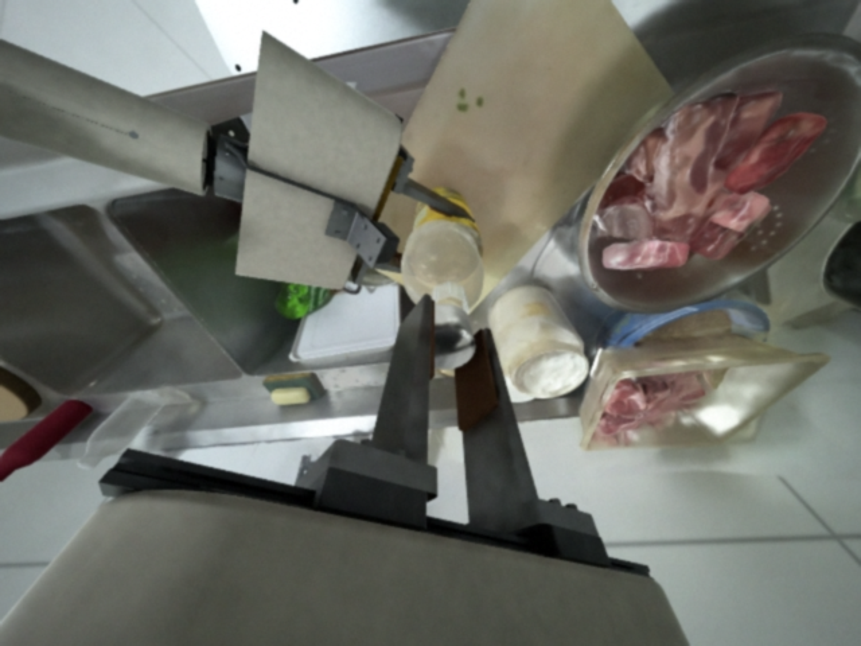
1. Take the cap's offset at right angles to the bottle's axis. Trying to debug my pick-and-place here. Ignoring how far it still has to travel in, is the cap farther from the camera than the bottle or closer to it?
Closer

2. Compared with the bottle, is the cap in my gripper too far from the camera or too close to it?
It's too close to the camera.

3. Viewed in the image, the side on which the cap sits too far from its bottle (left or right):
Left

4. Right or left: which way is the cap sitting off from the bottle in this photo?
left

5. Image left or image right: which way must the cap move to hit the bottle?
Image right
